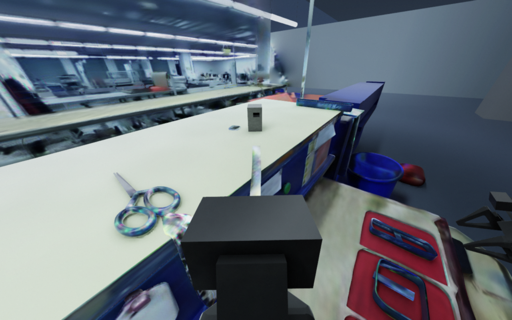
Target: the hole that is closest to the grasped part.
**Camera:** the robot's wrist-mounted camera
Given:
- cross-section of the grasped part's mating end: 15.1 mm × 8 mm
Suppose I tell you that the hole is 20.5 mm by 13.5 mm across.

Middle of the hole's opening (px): (256, 114)
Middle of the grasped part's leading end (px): (256, 147)
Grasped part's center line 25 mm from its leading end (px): (256, 156)
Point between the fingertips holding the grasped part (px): (256, 280)
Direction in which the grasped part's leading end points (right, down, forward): [-0.01, -0.71, 0.71]
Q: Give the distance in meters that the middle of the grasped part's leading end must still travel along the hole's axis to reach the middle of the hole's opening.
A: Unclear from nearly end-on: probably 0.188 to 0.240 m. A look from the side would settle it.
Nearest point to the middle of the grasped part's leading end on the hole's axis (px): (256, 144)
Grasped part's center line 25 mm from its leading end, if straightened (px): (256, 153)
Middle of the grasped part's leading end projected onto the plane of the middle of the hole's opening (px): (256, 116)
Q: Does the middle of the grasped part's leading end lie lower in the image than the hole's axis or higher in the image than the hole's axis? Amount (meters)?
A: Unclear from this view: probably between 0.004 m higher and 0.009 m lower. I'd look again from closer, or from another side.
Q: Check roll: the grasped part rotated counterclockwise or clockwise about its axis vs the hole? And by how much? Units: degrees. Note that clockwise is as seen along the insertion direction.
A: Can't tell exactly from this view: probably between 13 degrees clockwise and 34 degrees counterclockwise. I'd look again from closer, or from another side.
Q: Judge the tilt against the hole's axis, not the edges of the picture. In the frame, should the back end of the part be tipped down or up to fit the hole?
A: up
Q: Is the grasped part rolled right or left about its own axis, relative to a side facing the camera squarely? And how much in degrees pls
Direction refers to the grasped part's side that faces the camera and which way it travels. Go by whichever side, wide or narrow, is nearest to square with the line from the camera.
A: Can't tell exactly from this view: somewhere between 29 degrees left and 19 degrees right. A closer look or another angle would help.
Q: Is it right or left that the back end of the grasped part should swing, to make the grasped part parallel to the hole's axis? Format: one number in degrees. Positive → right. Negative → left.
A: -1
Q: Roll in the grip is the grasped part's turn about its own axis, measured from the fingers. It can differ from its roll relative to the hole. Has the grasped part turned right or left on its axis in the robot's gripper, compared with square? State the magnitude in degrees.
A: Can't tell exactly from this view: somewhere between 28 degrees left and 20 degrees right. I'd look again from closer, or from another side.
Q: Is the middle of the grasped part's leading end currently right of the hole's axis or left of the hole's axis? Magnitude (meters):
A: Hard to tell from this view: probably between 0.002 m left and 0.012 m right. A closer look or another angle would help.
